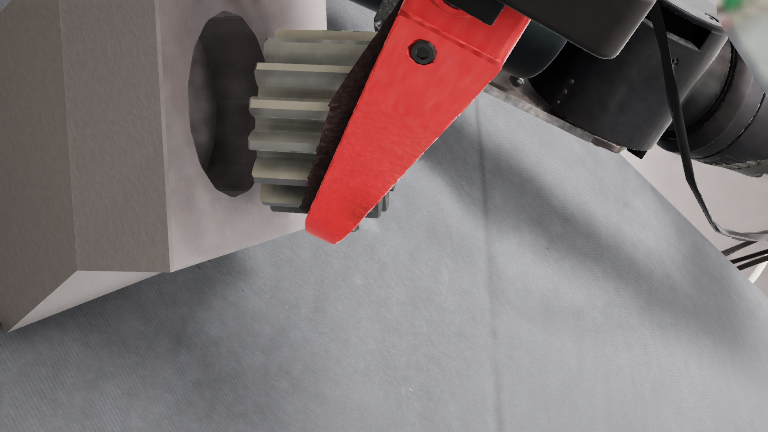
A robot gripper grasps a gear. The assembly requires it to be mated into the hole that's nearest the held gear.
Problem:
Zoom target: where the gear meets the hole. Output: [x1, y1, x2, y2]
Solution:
[80, 0, 460, 380]
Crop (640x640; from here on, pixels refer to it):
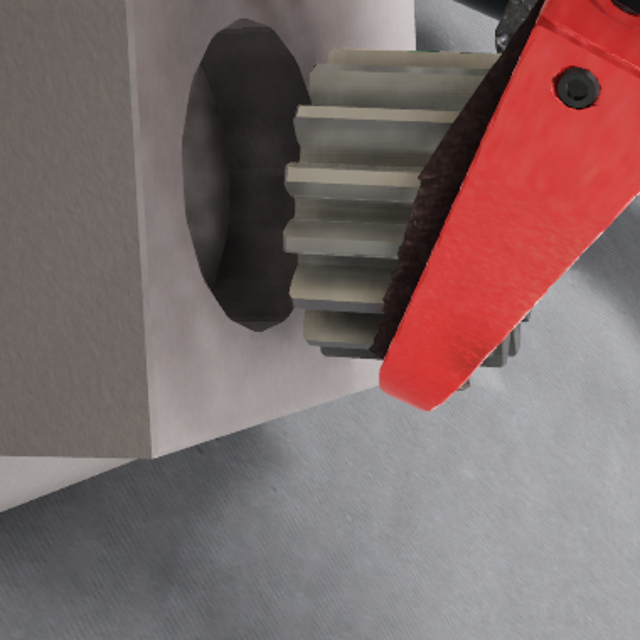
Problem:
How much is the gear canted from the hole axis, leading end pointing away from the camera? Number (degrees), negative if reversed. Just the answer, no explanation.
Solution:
-7
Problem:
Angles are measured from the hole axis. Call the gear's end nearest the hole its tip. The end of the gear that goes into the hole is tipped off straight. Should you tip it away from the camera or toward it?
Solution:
away
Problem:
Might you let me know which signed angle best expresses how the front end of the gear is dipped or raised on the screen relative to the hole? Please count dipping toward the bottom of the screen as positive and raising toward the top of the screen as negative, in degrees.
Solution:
-4°
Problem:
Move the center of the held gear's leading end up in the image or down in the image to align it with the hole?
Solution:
Up
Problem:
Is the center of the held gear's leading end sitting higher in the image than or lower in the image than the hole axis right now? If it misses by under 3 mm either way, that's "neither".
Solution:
Lower
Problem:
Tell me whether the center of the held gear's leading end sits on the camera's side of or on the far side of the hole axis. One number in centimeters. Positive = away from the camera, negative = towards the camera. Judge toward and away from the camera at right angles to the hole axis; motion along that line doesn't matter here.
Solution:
0.30
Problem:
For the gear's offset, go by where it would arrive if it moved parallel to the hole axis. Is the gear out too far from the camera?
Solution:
Yes
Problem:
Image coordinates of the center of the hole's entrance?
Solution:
(257, 176)
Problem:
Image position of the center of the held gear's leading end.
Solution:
(332, 203)
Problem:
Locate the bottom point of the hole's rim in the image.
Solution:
(264, 331)
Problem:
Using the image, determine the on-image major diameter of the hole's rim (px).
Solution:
312
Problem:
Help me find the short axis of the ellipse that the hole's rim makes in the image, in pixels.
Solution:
139
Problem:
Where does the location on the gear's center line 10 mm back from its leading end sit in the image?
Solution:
(401, 206)
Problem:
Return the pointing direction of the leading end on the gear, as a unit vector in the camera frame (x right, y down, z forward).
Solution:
[-0.98, -0.06, 0.21]
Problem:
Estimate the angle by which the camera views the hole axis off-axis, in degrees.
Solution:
63
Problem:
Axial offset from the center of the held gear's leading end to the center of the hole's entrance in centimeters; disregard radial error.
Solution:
0.97 cm
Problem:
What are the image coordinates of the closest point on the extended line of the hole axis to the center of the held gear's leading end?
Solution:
(321, 174)
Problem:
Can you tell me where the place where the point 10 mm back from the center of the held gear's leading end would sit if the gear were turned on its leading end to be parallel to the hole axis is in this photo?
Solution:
(399, 201)
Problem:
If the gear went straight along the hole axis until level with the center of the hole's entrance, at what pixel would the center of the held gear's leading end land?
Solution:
(268, 204)
